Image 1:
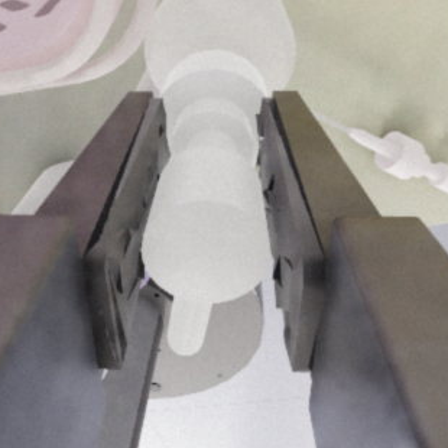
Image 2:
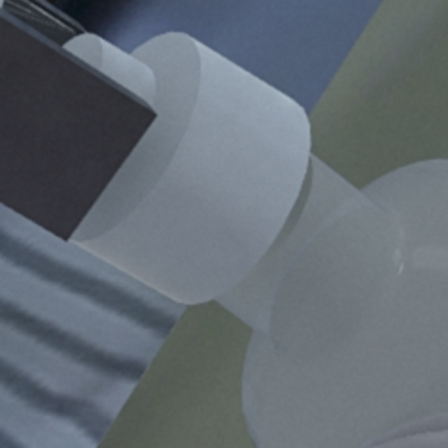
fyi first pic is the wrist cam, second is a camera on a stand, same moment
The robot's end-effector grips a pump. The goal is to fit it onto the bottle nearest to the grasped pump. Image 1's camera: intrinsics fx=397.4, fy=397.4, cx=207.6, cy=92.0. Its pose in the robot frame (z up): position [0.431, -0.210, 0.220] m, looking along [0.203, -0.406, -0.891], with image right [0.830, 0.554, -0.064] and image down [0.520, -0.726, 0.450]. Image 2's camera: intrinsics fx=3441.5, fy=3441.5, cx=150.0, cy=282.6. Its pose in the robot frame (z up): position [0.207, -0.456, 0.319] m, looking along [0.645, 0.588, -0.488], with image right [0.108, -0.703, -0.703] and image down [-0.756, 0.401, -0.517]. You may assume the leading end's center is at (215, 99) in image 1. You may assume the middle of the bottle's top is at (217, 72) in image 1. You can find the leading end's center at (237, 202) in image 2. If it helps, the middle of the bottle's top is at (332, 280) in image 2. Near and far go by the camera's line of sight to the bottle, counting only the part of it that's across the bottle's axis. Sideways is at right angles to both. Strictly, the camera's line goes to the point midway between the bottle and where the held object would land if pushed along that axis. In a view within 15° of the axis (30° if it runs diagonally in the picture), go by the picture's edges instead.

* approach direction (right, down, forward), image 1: [0.06, -0.45, 0.89]
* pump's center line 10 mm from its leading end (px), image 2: (167, 157)
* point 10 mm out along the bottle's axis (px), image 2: (270, 232)
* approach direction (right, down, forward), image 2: [0.70, 0.52, 0.49]
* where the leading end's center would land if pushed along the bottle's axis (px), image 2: (335, 277)
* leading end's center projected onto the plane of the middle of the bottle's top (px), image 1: (217, 73)
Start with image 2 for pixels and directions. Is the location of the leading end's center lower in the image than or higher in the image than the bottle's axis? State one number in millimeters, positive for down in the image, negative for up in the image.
0
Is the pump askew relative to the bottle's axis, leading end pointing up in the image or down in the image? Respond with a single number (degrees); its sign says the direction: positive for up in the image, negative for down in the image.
4
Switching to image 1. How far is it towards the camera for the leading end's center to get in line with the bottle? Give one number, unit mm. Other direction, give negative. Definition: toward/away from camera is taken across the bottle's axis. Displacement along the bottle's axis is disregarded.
0
